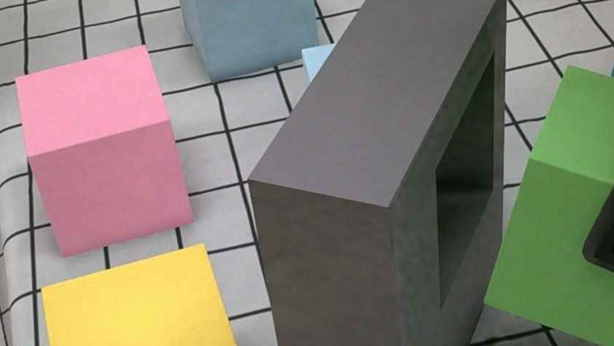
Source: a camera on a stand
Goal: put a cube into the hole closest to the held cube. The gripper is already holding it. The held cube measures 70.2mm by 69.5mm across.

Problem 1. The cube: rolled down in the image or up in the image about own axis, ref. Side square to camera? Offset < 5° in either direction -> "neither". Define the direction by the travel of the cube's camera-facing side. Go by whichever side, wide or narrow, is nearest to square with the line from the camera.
down
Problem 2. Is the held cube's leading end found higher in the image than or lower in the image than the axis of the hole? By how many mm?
higher, 3.6 mm
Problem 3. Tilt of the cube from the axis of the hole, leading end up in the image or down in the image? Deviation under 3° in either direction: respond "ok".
up
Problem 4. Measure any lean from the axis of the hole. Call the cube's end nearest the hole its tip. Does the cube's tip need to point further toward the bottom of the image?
Yes
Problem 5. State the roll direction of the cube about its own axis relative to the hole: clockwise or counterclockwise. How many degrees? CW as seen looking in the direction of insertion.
clockwise, 8.3°
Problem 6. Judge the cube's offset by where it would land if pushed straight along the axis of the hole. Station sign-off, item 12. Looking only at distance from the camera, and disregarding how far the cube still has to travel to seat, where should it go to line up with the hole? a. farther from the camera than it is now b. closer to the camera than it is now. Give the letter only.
b
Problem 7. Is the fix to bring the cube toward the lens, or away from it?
Toward the lens, 2.9 mm.
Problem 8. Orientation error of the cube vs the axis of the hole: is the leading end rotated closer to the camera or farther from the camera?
closer
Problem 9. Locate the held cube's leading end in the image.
(526, 182)
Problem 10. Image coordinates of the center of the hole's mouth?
(467, 181)
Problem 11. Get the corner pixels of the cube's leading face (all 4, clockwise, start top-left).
(568, 63), (523, 203), (482, 304), (528, 156)
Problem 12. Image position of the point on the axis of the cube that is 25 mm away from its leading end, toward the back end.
(590, 203)
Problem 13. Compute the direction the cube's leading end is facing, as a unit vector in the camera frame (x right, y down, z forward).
[-0.91, -0.32, 0.26]
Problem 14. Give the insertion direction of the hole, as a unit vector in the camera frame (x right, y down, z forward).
[-0.90, -0.19, 0.39]
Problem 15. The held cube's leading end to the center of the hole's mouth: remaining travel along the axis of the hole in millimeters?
21.5 mm
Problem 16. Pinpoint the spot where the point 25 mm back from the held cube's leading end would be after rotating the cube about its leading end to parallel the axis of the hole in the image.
(592, 194)
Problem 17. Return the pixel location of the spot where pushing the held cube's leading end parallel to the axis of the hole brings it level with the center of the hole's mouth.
(470, 172)
